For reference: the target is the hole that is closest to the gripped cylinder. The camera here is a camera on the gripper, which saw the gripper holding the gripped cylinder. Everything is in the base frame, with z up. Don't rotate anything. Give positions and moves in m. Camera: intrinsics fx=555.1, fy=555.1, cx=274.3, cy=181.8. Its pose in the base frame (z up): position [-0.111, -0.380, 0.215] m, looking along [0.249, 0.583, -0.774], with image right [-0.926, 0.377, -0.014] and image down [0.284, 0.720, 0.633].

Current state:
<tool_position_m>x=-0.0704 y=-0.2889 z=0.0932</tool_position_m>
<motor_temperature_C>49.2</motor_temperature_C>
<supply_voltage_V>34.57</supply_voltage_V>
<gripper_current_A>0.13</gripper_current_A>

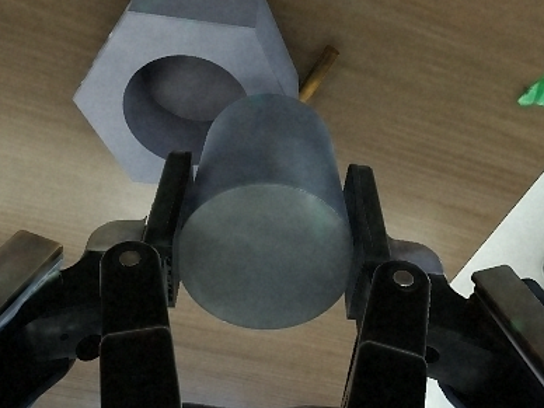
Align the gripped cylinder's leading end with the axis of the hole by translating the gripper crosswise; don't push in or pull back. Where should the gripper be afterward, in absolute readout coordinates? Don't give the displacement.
x=-0.0427 y=-0.3019 z=0.0932
